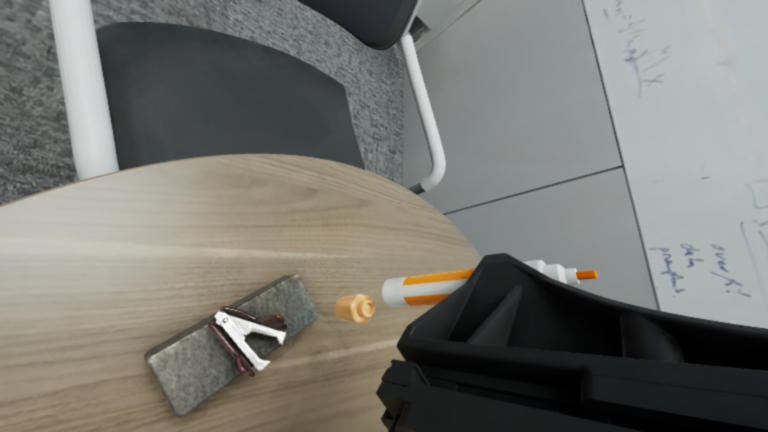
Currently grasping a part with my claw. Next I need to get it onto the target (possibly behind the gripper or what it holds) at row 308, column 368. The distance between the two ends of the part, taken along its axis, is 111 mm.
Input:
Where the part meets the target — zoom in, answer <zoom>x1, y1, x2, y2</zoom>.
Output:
<zoom>330, 250, 440, 360</zoom>
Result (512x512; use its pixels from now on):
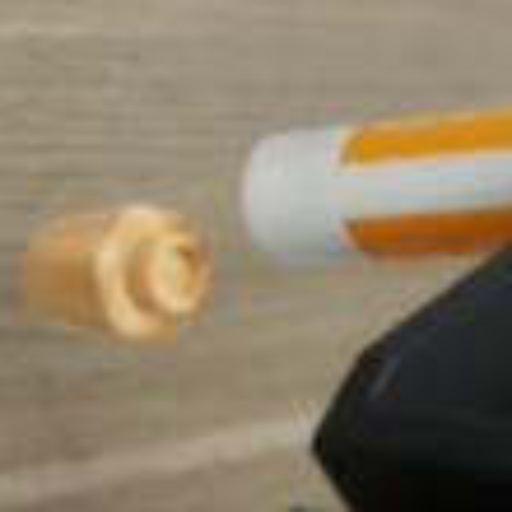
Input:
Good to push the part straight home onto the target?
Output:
No. Tilt the part's back end 2.3° toward the bottom of the picture and 8.2° toward the viewer, pivoting on its leading end. Move the part 9.6 mm toward the bottom of the picture and 8.3 mm toward the viewer. Then push it straight on.
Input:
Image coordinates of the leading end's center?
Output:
[281, 200]
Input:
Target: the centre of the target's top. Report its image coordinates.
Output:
[181, 273]
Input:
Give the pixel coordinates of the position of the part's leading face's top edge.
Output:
[278, 135]
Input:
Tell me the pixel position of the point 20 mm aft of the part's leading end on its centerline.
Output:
[400, 189]
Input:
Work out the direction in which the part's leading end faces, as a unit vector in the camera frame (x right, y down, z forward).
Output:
[-0.76, 0.23, 0.61]
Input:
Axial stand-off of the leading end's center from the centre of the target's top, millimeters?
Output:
11.8 mm
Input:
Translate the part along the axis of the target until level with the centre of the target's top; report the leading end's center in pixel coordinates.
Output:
[226, 202]
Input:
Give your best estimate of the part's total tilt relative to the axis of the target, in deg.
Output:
8.5
